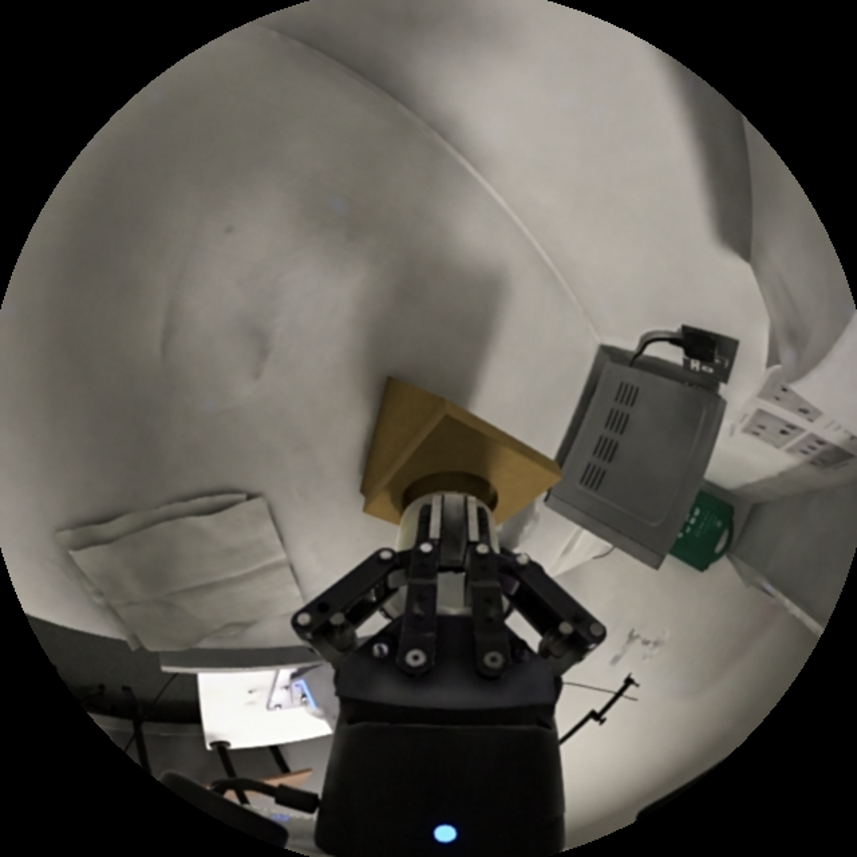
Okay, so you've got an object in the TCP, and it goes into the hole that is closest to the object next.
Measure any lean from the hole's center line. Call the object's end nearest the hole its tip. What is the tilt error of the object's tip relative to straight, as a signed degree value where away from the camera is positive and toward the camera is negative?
+13°
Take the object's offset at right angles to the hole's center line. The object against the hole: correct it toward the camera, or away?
toward the camera
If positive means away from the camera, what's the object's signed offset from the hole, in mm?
+18.2 mm
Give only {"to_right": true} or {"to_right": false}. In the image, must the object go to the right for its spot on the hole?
{"to_right": true}
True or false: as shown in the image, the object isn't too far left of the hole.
False
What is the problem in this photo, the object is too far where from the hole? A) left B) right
A
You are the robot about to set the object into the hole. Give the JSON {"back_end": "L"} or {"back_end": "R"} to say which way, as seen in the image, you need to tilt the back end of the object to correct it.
{"back_end": "R"}
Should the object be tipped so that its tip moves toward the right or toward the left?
Its tip should move toward the left.
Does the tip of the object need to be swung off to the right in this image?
No.
